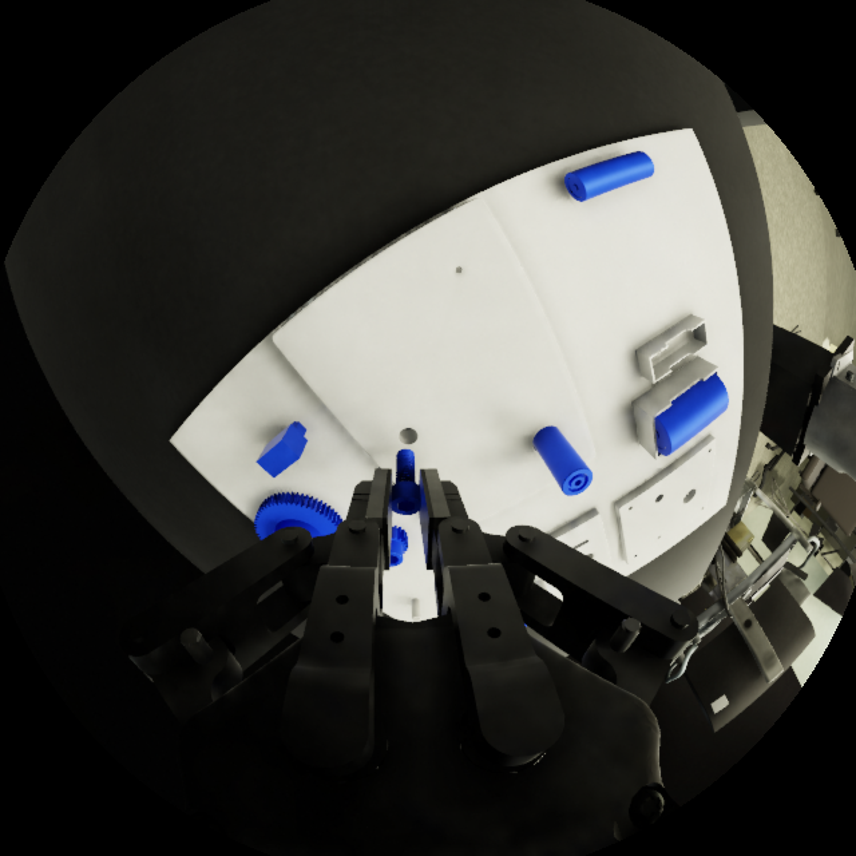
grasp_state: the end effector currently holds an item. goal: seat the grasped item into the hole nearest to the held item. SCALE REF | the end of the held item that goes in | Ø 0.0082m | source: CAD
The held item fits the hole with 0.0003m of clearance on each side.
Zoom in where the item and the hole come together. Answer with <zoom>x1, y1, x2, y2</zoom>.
<zoom>320, 390, 460, 530</zoom>
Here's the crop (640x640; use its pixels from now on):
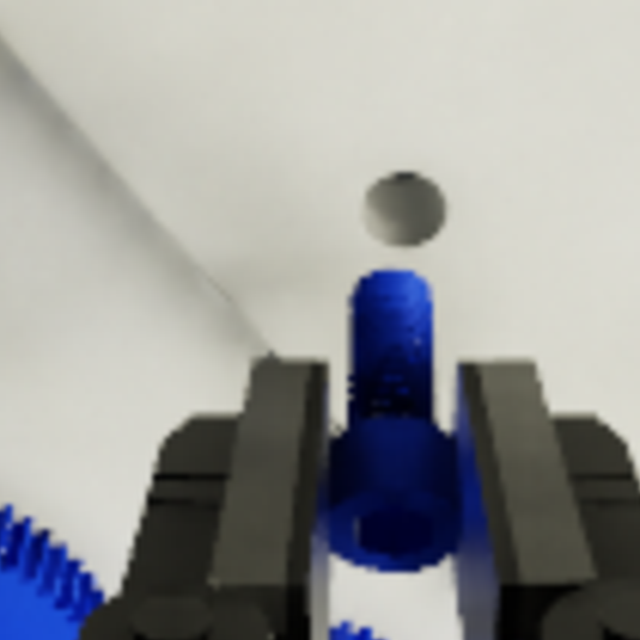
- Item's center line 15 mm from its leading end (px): (392, 413)
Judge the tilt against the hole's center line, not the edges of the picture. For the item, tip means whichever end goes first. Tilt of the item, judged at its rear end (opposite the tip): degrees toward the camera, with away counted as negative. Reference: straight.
-11°
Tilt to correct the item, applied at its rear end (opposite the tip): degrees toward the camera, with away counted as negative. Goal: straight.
11°
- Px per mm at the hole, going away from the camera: 8.2
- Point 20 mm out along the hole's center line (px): (409, 324)
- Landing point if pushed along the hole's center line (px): (388, 237)
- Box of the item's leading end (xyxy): [349, 267, 431, 325]
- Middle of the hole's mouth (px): (403, 211)
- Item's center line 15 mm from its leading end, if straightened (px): (394, 391)
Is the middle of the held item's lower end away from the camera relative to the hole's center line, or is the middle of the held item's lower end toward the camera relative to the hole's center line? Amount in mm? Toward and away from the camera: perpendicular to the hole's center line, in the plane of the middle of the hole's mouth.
3 mm away
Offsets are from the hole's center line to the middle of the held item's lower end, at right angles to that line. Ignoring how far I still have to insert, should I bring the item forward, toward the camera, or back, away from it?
I should bring it forward.
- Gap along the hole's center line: 11 mm
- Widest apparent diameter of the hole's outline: 86 px
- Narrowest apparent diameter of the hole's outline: 73 px
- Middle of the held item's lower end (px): (390, 296)
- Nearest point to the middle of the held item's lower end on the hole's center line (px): (406, 269)
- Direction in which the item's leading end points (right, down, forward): [-0.06, -0.65, 0.76]
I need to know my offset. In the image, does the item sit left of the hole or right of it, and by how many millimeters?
Left of it, 2 mm
